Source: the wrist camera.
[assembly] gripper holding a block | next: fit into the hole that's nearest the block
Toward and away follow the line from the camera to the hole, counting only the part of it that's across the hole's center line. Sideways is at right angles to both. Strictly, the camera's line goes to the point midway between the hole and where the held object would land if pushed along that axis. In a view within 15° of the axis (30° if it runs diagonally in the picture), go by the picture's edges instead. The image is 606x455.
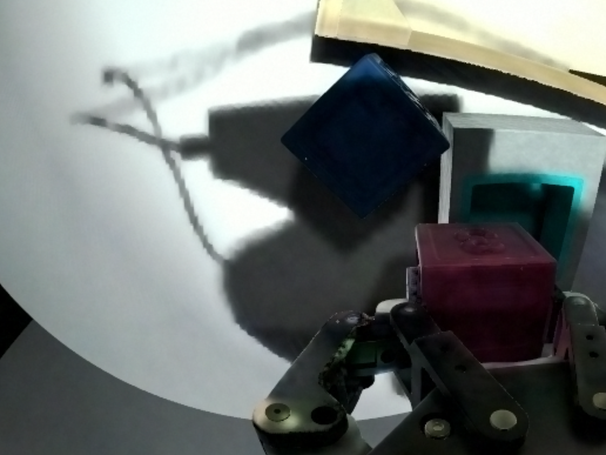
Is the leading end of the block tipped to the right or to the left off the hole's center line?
Left
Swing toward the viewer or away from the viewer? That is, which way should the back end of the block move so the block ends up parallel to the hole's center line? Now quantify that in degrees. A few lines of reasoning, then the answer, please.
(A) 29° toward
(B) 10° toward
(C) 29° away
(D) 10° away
If it were straight, the block would be seen about 37° from end-on
It's seen about 27° from end-on
Its back end leans 37 - 27 = 10° toward the viewer, so its leading end points away from the viewer
=> D
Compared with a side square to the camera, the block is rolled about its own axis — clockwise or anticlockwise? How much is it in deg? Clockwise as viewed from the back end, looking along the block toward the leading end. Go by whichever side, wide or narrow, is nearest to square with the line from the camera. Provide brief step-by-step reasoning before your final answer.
Across its leading end, its midline runs from (415, 271) to (513, 268)
Square to the camera, that would run from (419, 289) to (511, 250)
So it's rolled about 23° clockwise
=> Clockwise, 23°
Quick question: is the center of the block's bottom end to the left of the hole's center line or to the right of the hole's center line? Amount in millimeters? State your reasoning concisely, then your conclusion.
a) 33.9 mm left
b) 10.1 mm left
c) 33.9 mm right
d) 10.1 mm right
Leading end at (465, 270), hole at (518, 233)
Gap along the axis ≈ 9.7 mm
Pushed straight in, it lands at (462, 260)
Its miss has a component of 62.1 px to the left
Scale that way ≈ 1.83 px/mm
Offset = 62.1 / 1.83 = 33.9 mm
=> a
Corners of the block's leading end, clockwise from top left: (415, 223), (517, 221), (508, 310), (415, 315)
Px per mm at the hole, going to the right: 1.8
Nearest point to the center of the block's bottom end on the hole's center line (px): (524, 242)
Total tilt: 11°
